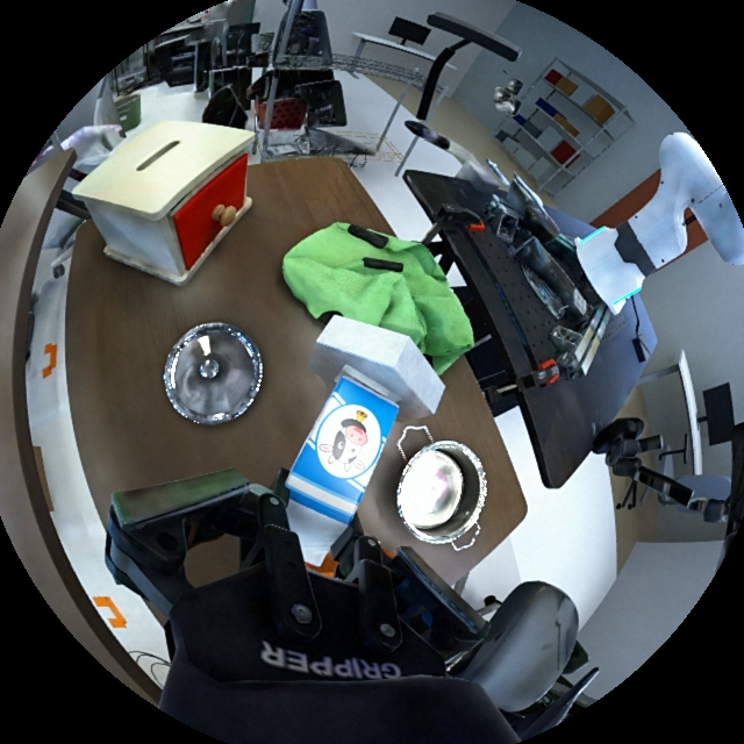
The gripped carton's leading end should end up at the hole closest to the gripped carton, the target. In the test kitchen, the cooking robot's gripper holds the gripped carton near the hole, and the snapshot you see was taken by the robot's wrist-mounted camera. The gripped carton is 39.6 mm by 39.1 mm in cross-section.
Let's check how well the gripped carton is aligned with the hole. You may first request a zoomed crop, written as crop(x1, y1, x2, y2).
crop(220, 340, 490, 610)
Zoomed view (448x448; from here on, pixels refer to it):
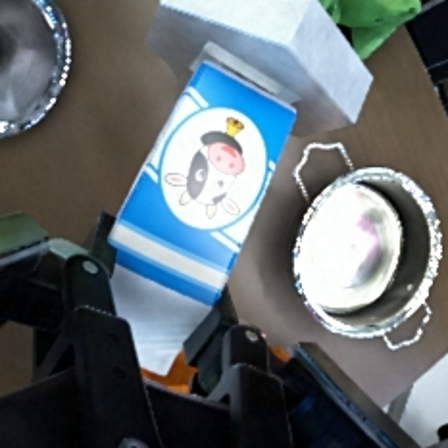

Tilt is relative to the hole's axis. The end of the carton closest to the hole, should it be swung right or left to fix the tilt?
It should be swung right.

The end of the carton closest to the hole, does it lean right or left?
It leans left.

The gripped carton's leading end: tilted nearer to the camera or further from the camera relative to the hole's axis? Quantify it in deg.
8° further

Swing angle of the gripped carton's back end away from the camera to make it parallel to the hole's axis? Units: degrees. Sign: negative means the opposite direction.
8

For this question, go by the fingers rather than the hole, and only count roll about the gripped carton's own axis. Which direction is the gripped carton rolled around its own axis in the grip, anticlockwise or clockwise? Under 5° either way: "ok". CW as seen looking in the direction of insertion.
Anticlockwise

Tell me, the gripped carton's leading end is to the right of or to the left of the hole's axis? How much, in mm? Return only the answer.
2.2 mm right

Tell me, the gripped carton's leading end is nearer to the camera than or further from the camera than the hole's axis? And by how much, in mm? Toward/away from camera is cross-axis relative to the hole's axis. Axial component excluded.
Can't tell exactly from this view: probably between 7.0 mm nearer and 3.0 mm further. A closer look or another angle would help.
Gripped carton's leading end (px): [237, 99]
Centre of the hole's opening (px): [240, 81]
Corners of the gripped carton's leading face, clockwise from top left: [205, 55], [299, 107], [262, 134], [184, 91]
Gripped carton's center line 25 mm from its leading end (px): [210, 154]
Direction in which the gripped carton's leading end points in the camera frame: [0.38, -0.77, 0.52]
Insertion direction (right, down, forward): [0.44, -0.80, 0.40]
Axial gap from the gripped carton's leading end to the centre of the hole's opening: 7.4 mm
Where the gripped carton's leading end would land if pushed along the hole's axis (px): [245, 83]
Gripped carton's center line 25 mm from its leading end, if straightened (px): [207, 154]
